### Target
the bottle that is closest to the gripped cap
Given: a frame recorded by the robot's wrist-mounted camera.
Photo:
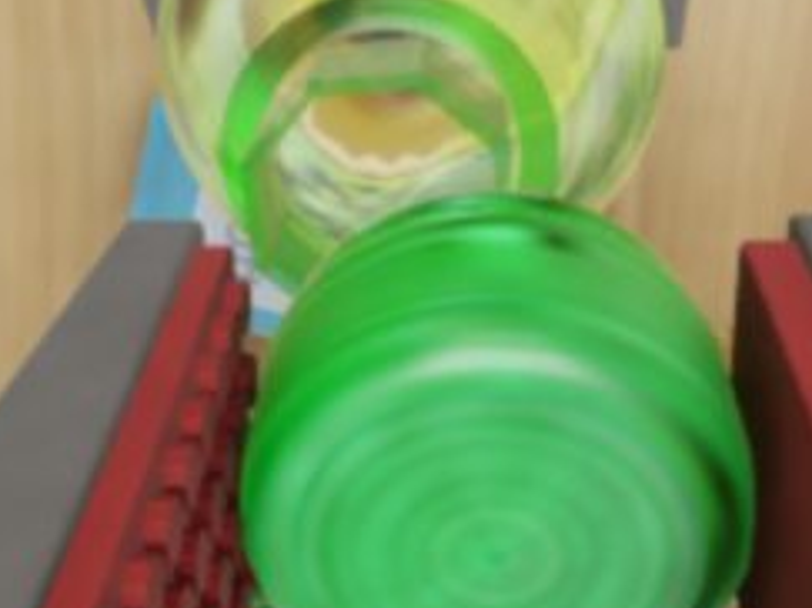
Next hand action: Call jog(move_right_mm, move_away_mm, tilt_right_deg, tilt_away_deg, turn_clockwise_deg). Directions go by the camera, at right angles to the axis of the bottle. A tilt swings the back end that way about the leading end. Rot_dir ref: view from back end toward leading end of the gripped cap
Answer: jog(-9.4, -2.1, -1, -10, 0)
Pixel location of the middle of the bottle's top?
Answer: [378, 206]
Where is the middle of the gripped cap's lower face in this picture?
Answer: [491, 368]
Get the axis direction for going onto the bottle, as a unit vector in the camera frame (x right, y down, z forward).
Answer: [0.06, -0.28, 0.96]
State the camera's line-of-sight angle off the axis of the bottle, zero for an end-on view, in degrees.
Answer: 20°
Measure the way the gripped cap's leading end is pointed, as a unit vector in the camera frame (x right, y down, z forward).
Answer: [0.06, -0.45, 0.89]
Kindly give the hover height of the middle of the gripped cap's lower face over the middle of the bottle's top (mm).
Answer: 24.1 mm
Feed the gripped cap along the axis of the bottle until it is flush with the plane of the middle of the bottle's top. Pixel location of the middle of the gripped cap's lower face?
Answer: [486, 239]
